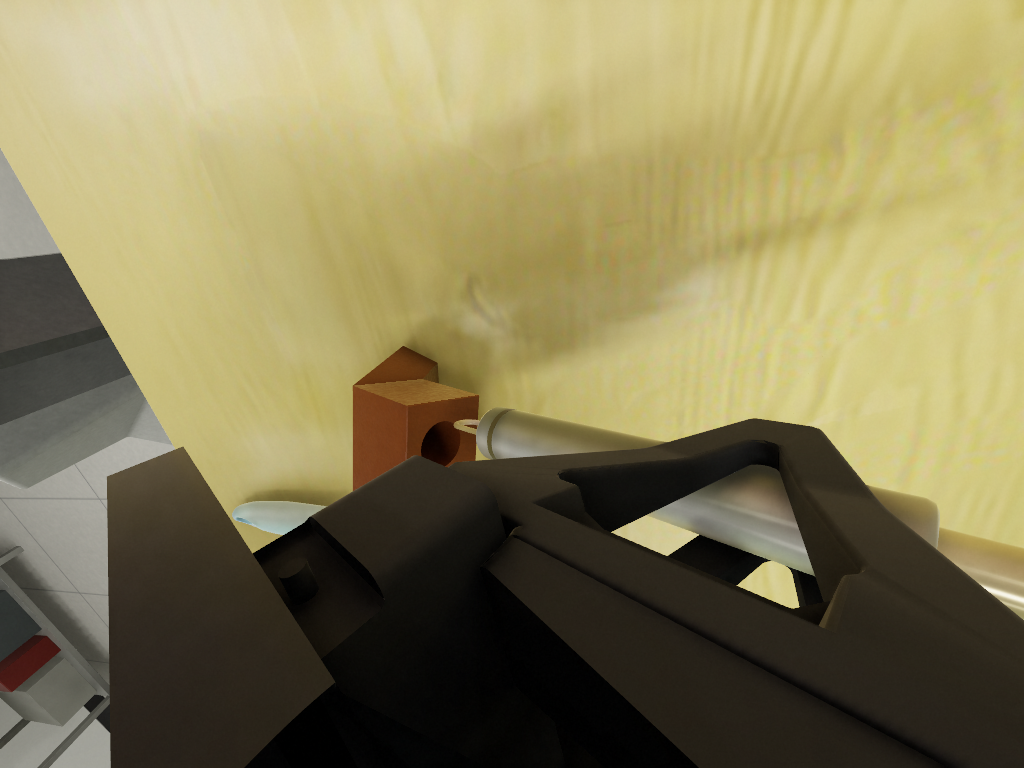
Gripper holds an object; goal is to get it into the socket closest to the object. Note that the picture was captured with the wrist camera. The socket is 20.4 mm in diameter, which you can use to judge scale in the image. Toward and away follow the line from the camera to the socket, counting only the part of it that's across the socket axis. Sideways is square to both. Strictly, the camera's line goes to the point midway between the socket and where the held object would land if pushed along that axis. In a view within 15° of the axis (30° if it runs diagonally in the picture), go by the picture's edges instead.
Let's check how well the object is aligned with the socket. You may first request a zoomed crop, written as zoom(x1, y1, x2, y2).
zoom(390, 330, 630, 570)
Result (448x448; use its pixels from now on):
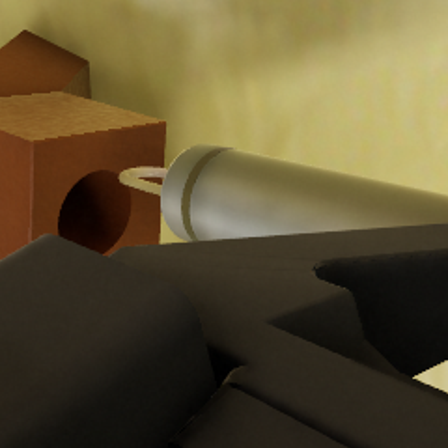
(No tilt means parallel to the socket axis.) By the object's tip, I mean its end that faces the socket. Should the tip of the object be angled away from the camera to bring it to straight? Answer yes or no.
no
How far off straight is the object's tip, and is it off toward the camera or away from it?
4.9°, away from the camera
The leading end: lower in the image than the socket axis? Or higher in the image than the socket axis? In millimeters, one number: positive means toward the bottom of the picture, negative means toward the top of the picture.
-11
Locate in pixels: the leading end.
(130, 172)
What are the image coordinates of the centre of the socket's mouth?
(96, 214)
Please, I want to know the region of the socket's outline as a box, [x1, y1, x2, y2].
[57, 170, 131, 259]
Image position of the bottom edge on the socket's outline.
(77, 258)
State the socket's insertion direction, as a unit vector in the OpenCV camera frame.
[-0.74, -0.17, 0.65]
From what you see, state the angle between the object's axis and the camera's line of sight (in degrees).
39.0
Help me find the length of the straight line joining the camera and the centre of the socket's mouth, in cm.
17.1 cm
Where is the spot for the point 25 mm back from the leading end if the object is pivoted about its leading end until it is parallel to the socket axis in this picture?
(215, 203)
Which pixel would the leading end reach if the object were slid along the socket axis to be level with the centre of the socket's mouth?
(103, 162)
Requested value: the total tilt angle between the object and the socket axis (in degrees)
5.4
